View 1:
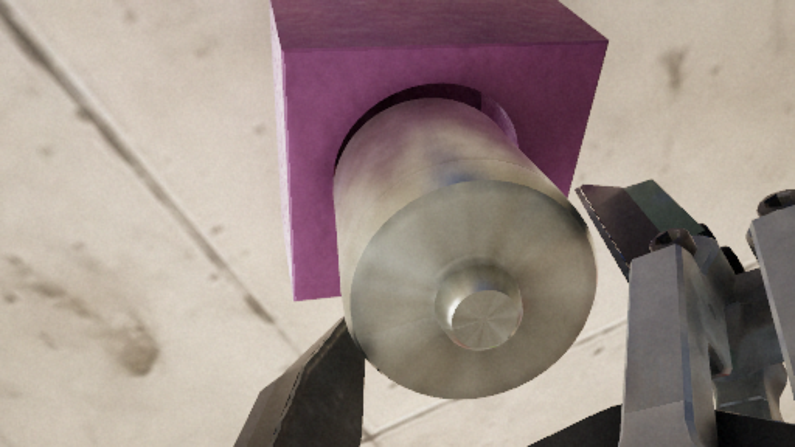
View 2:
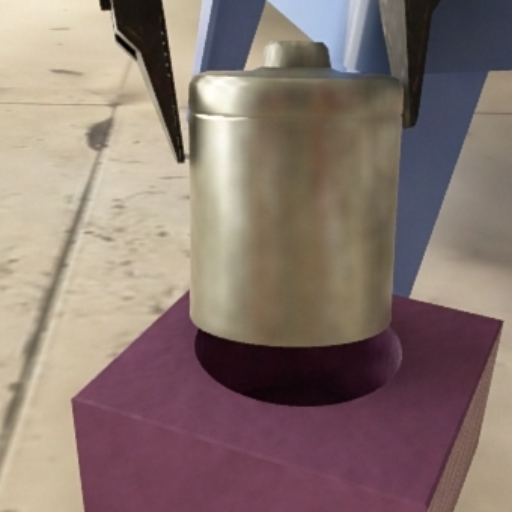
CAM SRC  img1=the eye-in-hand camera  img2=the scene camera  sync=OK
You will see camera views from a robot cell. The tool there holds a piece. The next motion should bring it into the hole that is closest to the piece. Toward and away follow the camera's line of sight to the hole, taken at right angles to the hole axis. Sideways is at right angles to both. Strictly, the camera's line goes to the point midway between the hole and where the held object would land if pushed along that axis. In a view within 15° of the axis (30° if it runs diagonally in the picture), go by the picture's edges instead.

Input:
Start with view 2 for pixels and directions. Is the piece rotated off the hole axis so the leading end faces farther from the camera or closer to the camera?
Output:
Closer
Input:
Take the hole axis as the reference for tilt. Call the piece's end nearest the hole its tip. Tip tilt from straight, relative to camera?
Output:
15° toward the camera.
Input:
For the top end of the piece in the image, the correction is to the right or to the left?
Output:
right
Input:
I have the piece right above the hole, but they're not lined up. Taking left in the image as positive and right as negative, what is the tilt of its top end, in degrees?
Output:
2°
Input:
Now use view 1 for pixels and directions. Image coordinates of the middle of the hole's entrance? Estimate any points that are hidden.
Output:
(427, 171)
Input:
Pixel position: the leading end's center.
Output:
(427, 190)
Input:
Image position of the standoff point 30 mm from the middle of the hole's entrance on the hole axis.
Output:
(454, 226)
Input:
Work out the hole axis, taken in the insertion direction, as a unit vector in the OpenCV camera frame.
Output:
[-0.22, -0.59, 0.78]
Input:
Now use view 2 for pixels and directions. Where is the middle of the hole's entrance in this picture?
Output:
(298, 343)
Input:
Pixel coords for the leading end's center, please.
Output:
(290, 315)
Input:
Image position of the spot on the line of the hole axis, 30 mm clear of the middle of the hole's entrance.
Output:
(303, 254)
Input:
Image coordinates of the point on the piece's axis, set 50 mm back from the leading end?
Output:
(294, 142)
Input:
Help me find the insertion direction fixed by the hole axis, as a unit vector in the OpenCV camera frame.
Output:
[-0.03, 0.84, 0.54]
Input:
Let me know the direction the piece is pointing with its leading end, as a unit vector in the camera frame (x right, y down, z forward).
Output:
[-0.02, 0.95, 0.31]
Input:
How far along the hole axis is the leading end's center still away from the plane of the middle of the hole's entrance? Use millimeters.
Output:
9.7 mm
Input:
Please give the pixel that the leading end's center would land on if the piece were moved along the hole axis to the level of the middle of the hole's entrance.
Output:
(289, 342)
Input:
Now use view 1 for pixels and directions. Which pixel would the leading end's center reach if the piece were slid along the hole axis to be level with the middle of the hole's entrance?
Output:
(419, 174)
